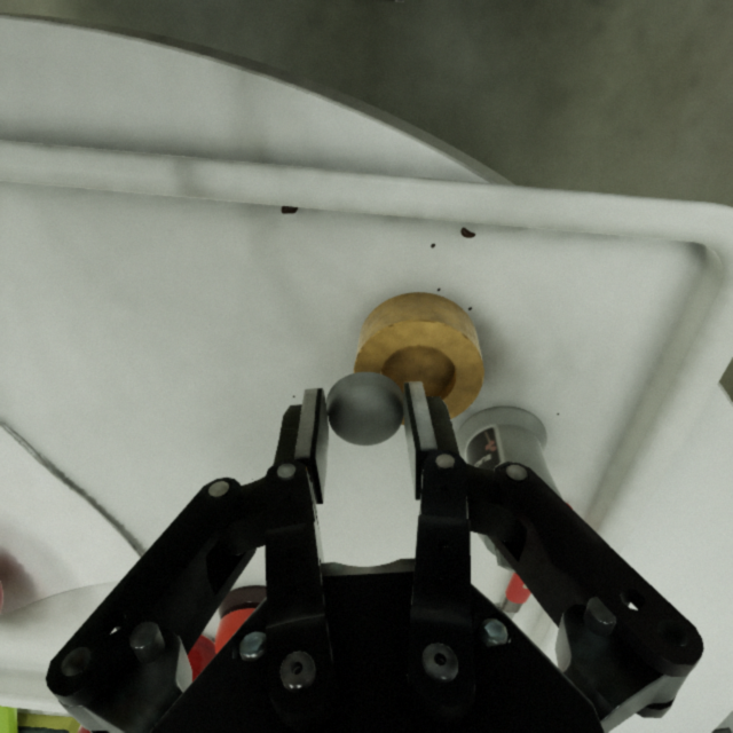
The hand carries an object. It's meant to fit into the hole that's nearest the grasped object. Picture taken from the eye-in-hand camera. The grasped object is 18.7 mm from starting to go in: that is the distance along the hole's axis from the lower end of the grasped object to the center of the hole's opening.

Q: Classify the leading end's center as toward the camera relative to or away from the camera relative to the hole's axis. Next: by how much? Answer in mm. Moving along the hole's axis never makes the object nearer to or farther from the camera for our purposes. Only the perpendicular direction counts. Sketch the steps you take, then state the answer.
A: Leading end at (365, 404), hole at (418, 377)
Gap along the axis ≈ 18.7 mm
Pushed straight in, it lands at (368, 376)
Its miss has a component of 1.4 px away from the camera
Scale that way ≈ 2.0 px/mm
Offset = 1.4 / 2.0 = 0.7 mm
Answer: 0.7 mm away

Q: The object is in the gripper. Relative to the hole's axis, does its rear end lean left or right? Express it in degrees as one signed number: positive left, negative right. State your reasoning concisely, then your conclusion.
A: Leading end at (365, 404)
10 mm back along its center line: (366, 420)
If it were straight, that would be at (363, 421)
The difference has a component of 2.8 px right
At about 2.73 px/mm, that's 2.8 / 2.73 = 1.0 mm
Its rear end leans asin(1.0 / 10) = 6° that way, so its leading end points left
Answer: -6

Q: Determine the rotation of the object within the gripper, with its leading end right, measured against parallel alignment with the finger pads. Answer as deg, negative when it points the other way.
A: 0

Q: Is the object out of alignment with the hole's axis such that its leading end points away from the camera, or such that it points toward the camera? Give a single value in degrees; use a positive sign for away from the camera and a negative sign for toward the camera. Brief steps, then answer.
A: Leading end at (365, 404)
10 mm back along its center line: (366, 420)
If it were straight, that would be at (363, 421)
The difference has a component of 0.2 px toward the camera
At about 2.11 px/mm, that's 0.2 / 2.11 = 0.1 mm
Its rear end leans asin(0.1 / 10) = 1° that way, so its leading end points away from the camera
Answer: +1

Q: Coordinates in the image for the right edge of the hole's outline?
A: (456, 379)

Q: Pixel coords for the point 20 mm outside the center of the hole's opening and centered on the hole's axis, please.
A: (418, 407)

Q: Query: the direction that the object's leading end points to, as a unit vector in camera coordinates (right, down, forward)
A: [-0.03, -0.55, 0.84]
